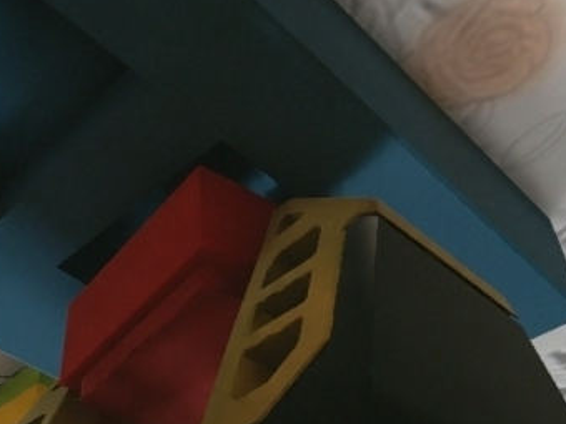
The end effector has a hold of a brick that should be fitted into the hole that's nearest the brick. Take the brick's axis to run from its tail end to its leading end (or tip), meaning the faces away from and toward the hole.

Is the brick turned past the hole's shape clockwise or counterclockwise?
counterclockwise
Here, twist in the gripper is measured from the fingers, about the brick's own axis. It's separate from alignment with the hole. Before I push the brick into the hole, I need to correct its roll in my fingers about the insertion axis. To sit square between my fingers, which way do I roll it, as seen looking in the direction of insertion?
Clockwise
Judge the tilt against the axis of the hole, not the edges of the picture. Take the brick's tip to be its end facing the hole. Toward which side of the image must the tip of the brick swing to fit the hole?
Right
